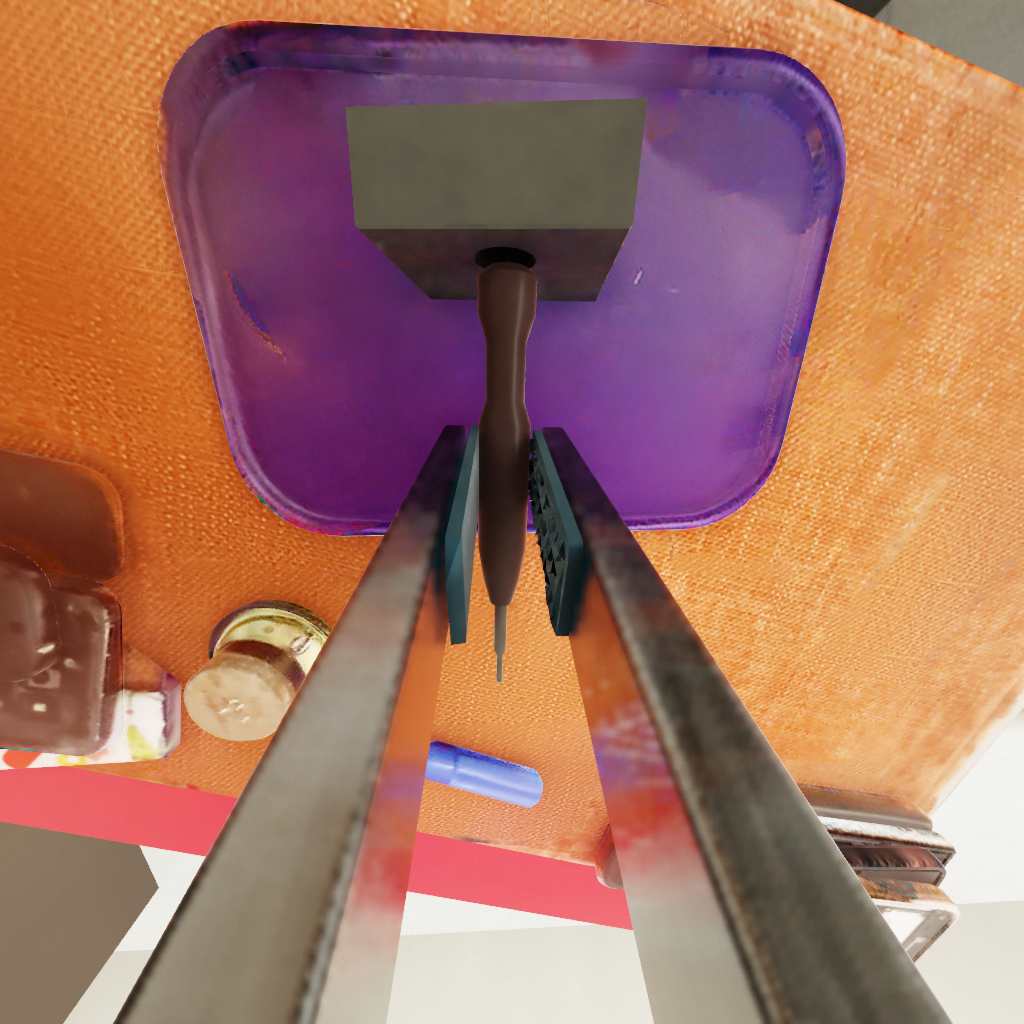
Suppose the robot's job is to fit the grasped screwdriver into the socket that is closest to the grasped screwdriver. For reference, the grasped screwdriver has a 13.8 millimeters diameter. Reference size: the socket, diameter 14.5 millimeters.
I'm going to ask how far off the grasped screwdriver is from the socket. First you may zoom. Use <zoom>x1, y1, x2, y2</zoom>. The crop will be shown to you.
<zoom>360, 210, 640, 490</zoom>
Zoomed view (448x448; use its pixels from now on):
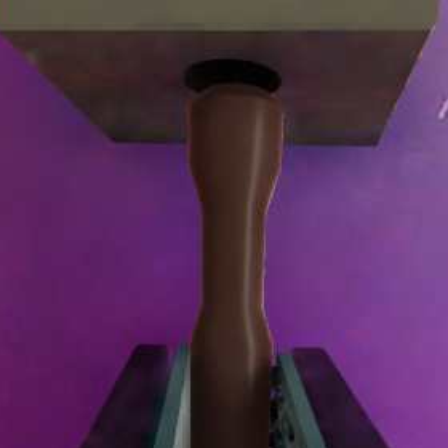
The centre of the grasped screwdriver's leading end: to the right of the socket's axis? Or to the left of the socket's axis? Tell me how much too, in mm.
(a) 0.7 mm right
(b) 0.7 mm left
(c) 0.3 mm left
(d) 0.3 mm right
a
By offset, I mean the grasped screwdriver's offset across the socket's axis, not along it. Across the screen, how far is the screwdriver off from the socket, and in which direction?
0.7 mm to the right
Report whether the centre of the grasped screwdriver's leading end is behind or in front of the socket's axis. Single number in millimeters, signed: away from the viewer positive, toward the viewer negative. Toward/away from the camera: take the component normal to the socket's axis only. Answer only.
-1.8
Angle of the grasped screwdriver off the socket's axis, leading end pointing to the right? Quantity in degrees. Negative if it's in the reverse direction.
-1
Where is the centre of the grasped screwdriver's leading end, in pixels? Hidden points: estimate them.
(236, 96)
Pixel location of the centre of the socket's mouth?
(232, 81)
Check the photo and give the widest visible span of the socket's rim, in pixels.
100
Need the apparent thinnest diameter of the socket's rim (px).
41
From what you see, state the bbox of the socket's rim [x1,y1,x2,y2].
[181, 58, 281, 99]
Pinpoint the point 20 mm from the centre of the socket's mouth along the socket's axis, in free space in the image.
(228, 229)
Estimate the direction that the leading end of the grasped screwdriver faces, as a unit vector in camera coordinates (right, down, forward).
[0.03, -0.96, -0.29]
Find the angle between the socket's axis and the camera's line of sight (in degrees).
71
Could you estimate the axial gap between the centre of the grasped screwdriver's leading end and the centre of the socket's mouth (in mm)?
2.6
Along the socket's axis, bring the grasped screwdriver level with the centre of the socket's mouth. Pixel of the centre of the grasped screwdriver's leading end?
(236, 76)
